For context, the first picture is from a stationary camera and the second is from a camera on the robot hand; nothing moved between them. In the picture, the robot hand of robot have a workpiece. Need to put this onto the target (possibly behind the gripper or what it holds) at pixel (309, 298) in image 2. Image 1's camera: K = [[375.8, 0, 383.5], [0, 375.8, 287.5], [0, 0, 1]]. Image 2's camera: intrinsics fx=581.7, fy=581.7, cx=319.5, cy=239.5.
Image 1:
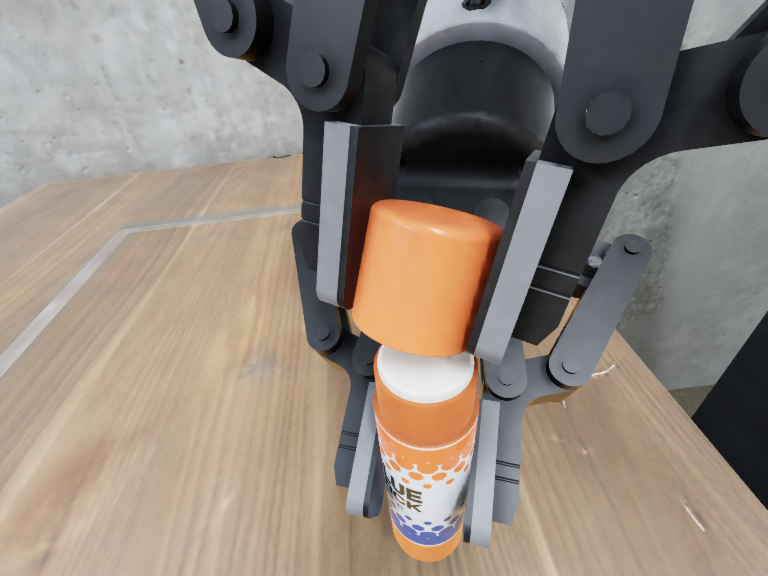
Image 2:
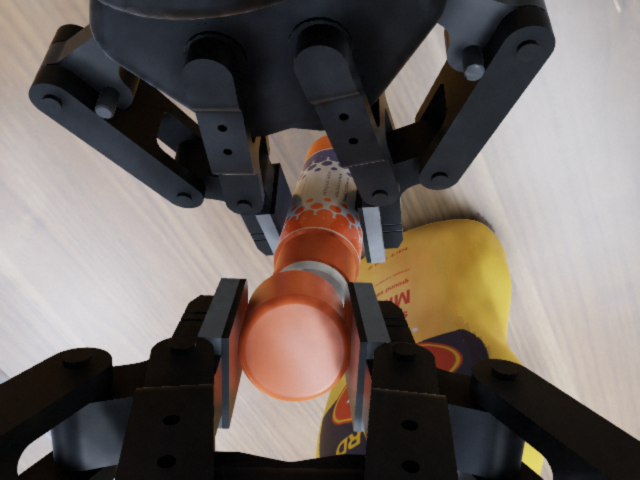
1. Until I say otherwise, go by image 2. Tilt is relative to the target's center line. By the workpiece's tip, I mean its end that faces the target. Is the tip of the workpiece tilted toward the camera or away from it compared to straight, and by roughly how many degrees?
Away from the camera, 22°
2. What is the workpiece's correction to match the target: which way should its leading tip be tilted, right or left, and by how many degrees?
Right, 4 degrees
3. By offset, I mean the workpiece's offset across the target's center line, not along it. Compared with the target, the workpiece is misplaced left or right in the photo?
Left
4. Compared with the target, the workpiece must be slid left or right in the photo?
Right
